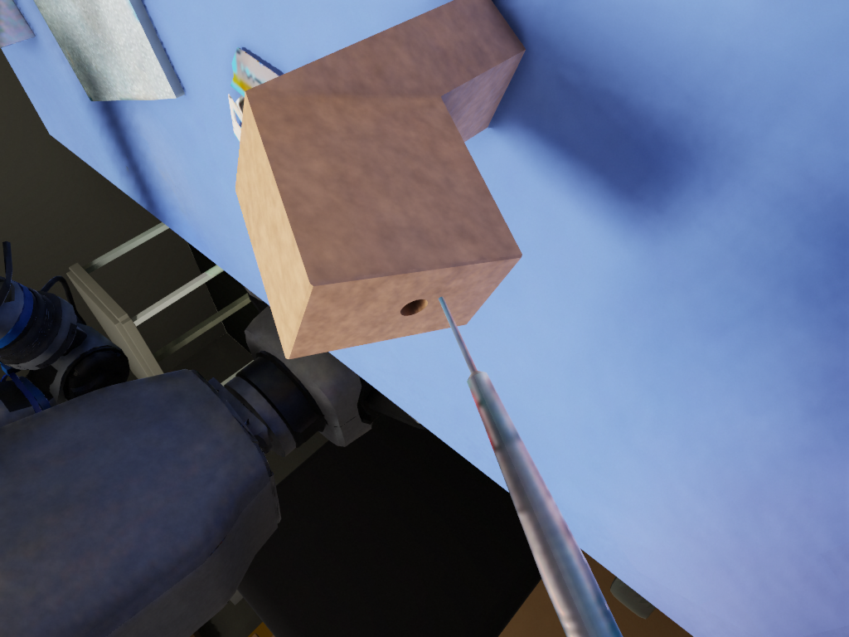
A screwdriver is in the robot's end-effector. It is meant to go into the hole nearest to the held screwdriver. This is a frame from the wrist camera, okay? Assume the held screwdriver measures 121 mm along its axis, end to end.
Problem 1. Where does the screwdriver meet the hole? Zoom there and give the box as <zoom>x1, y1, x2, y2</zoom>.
<zoom>380, 210, 570, 400</zoom>
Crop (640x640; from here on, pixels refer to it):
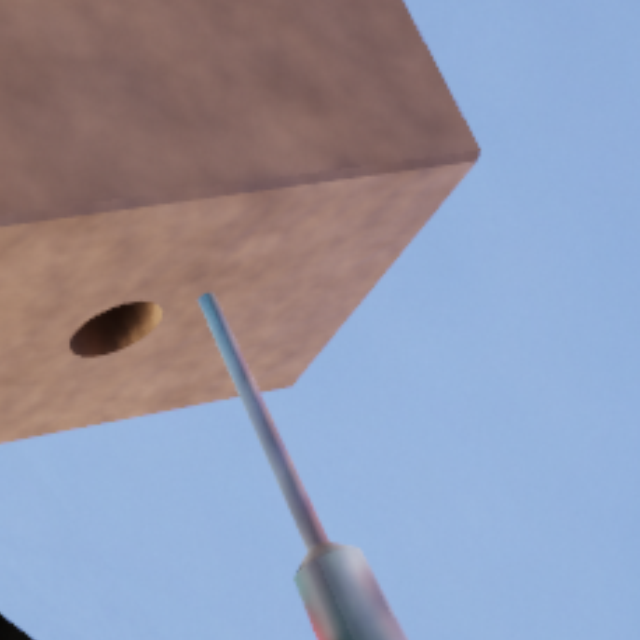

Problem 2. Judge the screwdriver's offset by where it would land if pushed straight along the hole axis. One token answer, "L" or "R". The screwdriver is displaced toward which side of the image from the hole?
R

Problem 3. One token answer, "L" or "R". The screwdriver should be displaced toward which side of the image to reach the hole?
L

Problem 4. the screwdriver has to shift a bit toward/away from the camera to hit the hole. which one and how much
away, 4 mm

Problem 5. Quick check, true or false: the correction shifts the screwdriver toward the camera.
False

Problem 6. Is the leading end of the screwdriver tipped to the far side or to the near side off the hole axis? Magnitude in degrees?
0 degrees

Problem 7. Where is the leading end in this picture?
[206, 297]

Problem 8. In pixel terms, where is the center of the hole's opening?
[115, 329]

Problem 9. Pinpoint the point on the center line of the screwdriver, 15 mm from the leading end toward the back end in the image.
[299, 502]

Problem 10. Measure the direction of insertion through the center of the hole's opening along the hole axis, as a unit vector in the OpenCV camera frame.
[-0.36, -0.86, 0.38]

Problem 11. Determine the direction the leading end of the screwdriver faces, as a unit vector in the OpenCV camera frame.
[-0.37, -0.85, 0.38]

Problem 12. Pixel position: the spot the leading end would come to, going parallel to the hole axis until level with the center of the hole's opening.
[194, 270]
